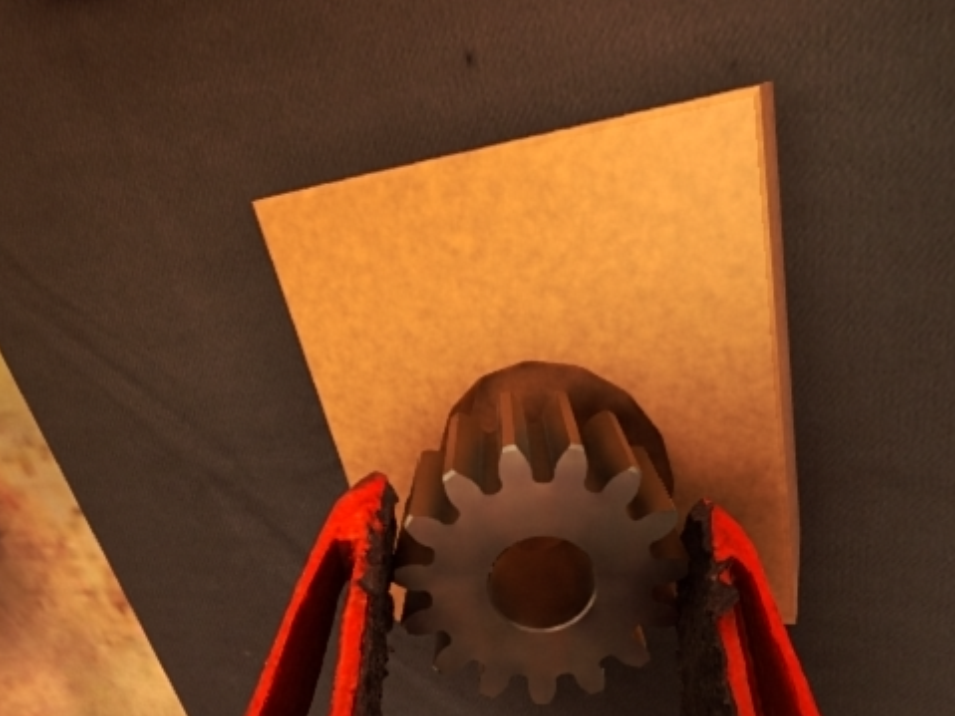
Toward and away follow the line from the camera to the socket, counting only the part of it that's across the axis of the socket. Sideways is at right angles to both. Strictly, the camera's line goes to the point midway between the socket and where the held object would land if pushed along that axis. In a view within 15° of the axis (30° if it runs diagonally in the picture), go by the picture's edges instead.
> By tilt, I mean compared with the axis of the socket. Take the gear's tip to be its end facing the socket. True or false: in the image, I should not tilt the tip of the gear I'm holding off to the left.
True

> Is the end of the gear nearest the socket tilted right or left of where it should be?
left

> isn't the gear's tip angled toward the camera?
no

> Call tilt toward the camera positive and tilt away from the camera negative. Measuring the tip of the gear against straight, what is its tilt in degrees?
-14.1°

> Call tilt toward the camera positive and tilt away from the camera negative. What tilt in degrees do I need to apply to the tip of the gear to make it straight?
+14.1°
